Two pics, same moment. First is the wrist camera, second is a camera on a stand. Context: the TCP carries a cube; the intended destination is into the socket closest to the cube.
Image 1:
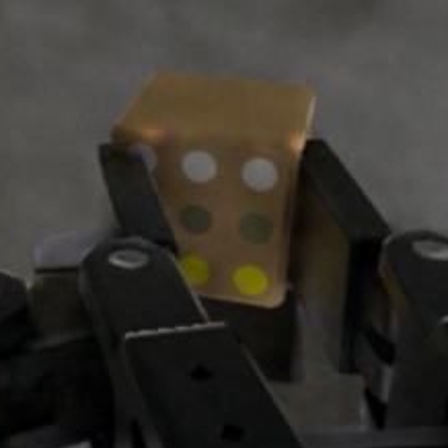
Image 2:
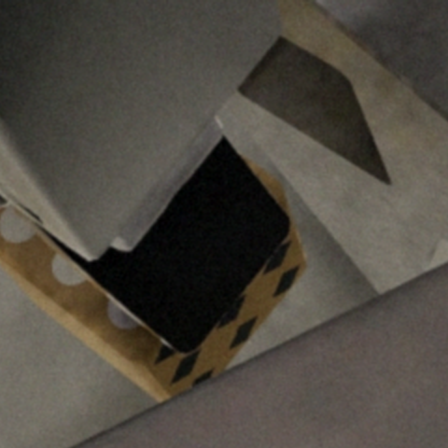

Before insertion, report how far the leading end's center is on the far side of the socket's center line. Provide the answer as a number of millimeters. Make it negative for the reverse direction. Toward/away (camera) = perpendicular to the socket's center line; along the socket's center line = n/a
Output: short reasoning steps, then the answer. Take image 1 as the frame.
Image 1: leading end at [208, 256], socket at [213, 325]
Image 2: leading end at [218, 167], socket at [285, 83]
Let g be the gap along the axis, d the offset away from image 1's camera, and s the offset to the right in image 1
s ≈ -1.8 mm
In image 1 it looks 12.0 mm out along the axis: 0.85 g + 0.53 d = 12.0
In image 2 it looks 0.3 mm across the axis (right is positive): 0.53 d - 0.85 s = 0.3
Solving: g = 15.6 mm, d = -2.3 mm
Answer: -2.3
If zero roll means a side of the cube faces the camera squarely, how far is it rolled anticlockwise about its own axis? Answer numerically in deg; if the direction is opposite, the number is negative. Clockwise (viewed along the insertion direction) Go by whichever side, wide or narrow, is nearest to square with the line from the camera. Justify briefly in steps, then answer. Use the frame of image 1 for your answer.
Across its leading end, its midline runs from [128, 243] to [291, 269]
Square to the camera, that would run from [126, 249] to [292, 262]
So it's rolled about 9° clockwise
Answer: -9
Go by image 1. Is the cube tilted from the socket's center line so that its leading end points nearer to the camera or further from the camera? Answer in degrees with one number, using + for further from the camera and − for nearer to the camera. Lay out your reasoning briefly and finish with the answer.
If it were straight, the cube would be seen about 61° from end-on
It's seen about 60° from end-on
Its rear end leans 61 - 60 = 1° nearer to the camera, so its leading end points further from the camera
Answer: +1
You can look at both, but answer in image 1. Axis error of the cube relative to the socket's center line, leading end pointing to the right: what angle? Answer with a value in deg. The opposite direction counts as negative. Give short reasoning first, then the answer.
Leading end at [208, 256]
20 mm back along its center line: [214, 153]
If it were straight, that would be at [214, 152]
The difference has a component of 0.0 px to the right
At about 5.97 px/mm, that's 0.0 / 5.97 = 0.0 mm
Its rear end leans asin(0.0 / 20) = 0° that way
Answer: 0
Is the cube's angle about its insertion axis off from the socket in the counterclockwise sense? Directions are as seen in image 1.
No.
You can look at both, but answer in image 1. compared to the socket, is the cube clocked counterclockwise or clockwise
clockwise
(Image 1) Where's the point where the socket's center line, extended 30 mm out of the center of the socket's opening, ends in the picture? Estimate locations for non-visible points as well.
[223, 177]
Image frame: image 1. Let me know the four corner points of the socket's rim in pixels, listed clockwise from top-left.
[138, 275], [298, 290], [304, 385], [118, 364]
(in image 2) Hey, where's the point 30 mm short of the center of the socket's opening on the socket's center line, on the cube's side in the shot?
[148, 249]
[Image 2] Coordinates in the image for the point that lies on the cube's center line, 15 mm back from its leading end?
[147, 251]
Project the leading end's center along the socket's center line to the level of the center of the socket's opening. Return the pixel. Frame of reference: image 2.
[290, 80]
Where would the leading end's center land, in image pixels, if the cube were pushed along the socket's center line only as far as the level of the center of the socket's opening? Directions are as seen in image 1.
[203, 331]
